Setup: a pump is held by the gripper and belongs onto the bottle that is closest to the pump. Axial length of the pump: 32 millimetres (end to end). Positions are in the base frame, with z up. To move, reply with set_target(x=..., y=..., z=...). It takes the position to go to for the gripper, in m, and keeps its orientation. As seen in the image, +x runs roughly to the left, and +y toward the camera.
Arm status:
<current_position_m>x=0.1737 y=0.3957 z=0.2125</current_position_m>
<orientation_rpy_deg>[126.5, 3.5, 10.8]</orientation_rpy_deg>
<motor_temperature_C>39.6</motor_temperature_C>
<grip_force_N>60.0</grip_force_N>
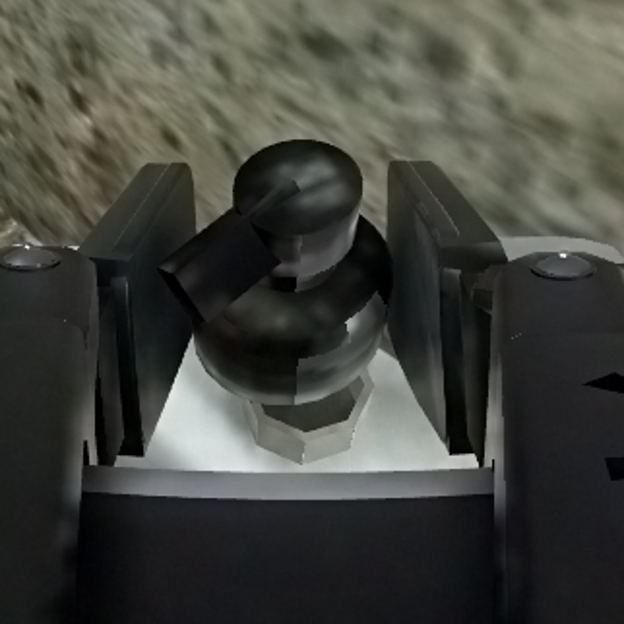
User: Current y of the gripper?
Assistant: 0.3957
